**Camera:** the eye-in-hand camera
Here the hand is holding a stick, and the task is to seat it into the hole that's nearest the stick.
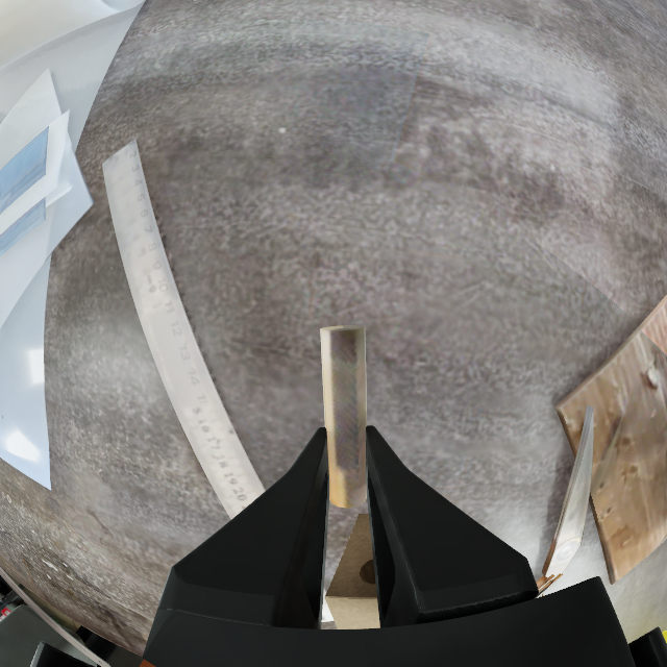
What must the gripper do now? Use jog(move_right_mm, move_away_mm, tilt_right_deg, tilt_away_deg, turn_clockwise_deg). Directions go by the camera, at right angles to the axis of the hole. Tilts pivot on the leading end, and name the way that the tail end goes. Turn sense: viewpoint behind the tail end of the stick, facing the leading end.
jog(4.8, -8.7, -10, 6, 0)
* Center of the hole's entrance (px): (380, 569)
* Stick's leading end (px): (348, 497)
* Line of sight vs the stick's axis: 55°
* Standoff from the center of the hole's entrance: 32.3 mm
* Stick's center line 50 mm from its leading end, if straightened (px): (314, 367)
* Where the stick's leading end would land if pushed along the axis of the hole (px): (365, 559)
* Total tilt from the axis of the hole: 12°
